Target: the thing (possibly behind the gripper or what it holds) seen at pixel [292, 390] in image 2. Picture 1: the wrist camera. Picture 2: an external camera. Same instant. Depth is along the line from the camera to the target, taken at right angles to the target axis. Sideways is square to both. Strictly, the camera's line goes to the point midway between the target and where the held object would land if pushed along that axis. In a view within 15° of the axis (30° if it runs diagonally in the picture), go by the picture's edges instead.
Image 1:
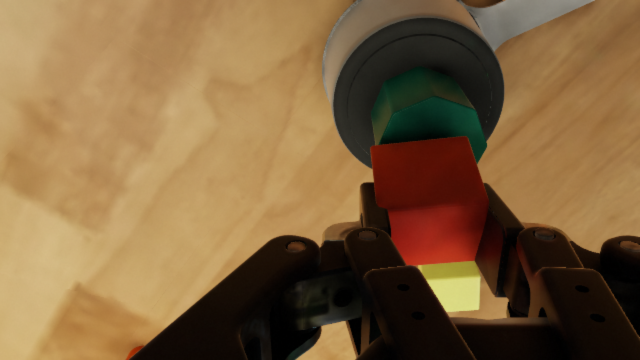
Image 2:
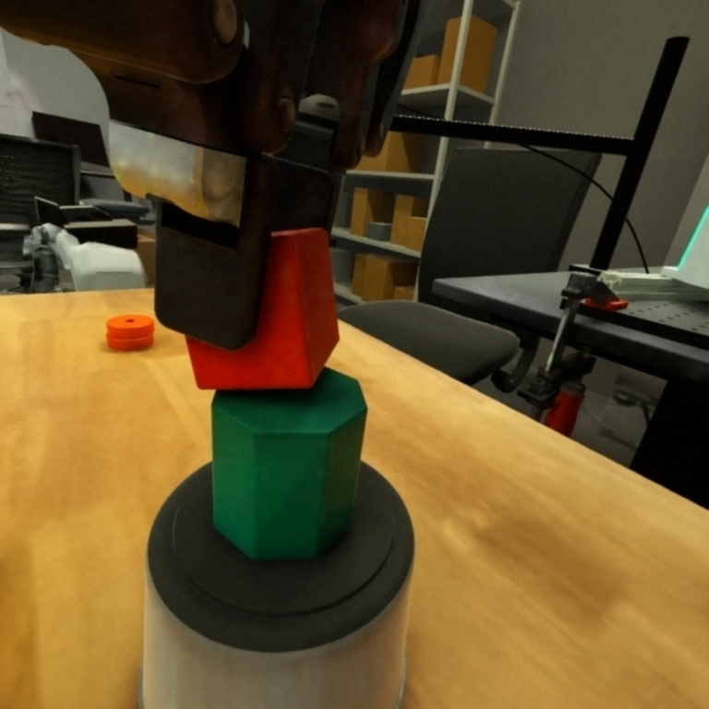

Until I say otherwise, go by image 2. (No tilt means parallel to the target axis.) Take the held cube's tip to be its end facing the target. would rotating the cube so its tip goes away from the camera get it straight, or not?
yes
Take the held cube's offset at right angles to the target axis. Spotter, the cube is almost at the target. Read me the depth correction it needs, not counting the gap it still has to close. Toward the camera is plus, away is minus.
+7 mm
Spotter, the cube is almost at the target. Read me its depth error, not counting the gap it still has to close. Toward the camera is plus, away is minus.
-7 mm
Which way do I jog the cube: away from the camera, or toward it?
toward
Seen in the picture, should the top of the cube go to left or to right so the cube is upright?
right
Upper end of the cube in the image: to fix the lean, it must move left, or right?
right
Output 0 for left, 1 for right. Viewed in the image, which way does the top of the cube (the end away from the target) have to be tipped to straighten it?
1
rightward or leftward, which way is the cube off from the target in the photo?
leftward
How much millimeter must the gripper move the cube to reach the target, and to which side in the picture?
4 mm to the right
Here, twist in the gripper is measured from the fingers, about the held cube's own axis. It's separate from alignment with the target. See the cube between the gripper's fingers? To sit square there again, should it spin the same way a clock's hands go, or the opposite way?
It should spin the same way as a clock's hands, by 7.3°.
